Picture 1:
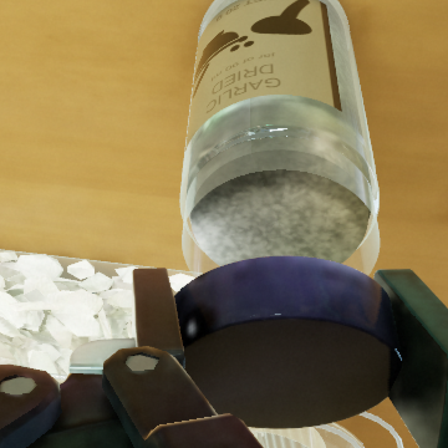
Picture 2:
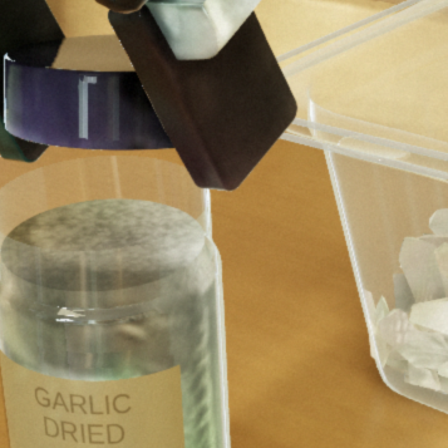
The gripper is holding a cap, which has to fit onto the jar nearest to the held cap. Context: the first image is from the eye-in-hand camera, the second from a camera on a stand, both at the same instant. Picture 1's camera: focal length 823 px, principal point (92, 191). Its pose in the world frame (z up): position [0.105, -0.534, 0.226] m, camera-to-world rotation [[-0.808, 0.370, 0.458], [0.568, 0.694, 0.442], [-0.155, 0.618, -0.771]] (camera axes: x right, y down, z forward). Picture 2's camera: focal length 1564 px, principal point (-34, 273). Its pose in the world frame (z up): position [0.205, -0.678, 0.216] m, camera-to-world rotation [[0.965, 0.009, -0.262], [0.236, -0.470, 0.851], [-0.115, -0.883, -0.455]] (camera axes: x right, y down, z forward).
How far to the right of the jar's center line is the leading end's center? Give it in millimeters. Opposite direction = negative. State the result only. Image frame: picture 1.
-0.8
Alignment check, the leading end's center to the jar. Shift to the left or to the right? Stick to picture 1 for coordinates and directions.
Right
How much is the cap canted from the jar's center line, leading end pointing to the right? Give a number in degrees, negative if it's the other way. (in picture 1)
-3
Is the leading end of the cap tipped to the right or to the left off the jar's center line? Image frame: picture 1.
Left
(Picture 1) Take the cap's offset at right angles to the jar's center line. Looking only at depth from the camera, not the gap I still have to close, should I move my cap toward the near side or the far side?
Toward the near side.
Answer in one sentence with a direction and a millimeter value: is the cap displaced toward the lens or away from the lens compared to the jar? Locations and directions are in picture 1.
It is displaced 10.1 mm away from the lens.
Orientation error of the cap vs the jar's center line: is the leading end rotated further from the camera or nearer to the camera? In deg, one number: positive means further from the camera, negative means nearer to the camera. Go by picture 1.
-11
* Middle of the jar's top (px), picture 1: (277, 220)
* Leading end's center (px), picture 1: (276, 320)
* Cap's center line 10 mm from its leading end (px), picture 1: (280, 365)
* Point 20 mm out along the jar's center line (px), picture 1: (279, 287)
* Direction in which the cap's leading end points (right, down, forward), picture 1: [0.07, -0.76, 0.65]
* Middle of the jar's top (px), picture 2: (101, 242)
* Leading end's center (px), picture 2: (130, 124)
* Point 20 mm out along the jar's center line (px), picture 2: (93, 139)
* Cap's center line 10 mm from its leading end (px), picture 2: (130, 67)
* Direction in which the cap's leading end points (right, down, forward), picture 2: [0.03, 0.96, 0.29]
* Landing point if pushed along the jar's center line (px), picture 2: (137, 221)
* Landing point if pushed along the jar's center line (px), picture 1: (274, 256)
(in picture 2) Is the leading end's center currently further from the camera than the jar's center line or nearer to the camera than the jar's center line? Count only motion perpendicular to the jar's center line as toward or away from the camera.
Further
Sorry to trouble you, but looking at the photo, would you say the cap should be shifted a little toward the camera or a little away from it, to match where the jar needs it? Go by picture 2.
toward
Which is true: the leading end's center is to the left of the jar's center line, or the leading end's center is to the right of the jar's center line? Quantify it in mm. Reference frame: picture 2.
Right, 6.7 mm
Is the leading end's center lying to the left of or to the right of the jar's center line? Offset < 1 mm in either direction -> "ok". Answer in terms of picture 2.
Right
